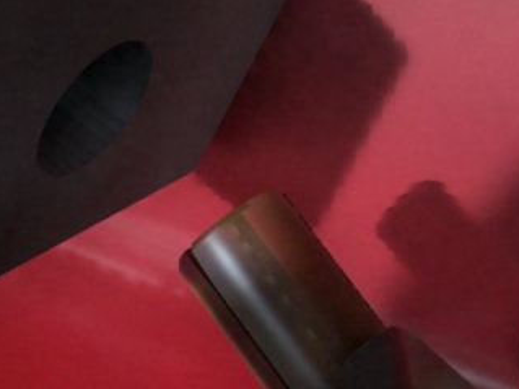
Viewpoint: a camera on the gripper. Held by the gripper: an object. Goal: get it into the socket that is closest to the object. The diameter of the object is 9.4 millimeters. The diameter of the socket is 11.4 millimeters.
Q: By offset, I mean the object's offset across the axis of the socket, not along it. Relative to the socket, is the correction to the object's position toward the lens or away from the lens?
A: Toward the lens
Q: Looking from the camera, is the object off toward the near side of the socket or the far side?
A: Far side
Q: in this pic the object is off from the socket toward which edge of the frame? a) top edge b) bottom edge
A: b
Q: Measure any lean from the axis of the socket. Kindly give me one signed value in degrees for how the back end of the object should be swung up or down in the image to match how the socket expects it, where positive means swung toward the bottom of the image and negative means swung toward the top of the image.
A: -15°
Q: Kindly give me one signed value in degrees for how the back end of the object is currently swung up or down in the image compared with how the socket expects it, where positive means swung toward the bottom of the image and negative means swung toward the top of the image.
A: +15°
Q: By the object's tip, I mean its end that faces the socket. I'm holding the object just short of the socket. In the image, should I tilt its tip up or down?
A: Down
